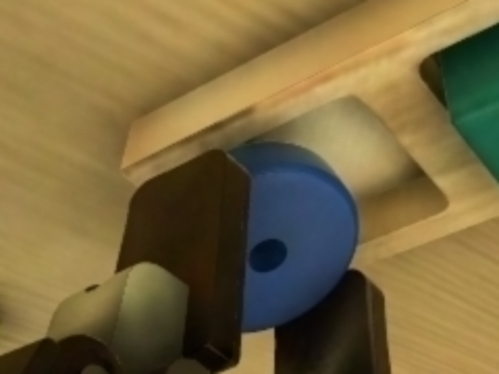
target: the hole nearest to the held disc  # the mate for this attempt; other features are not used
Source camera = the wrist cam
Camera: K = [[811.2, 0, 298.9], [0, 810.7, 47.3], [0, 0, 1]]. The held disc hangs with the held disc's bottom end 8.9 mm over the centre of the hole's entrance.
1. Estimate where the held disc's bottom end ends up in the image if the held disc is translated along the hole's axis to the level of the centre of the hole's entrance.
(253,186)
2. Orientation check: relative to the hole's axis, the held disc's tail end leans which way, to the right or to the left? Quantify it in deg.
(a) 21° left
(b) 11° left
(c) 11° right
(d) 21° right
d
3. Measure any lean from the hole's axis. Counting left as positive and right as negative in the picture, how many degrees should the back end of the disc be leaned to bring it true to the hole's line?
21°
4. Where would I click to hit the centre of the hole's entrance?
(323,189)
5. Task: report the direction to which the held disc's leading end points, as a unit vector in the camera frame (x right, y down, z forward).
[-0.35, -0.41, 0.84]
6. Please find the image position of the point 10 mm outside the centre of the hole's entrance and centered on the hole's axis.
(323,230)
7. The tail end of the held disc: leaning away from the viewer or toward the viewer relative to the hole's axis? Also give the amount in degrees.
toward, 16°
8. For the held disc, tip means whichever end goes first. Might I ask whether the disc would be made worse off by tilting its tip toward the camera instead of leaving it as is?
No
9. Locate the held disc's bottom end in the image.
(250,222)
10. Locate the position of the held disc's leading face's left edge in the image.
(153,242)
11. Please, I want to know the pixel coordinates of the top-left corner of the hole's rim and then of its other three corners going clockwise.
(184,170), (353,91), (456,208), (298,268)
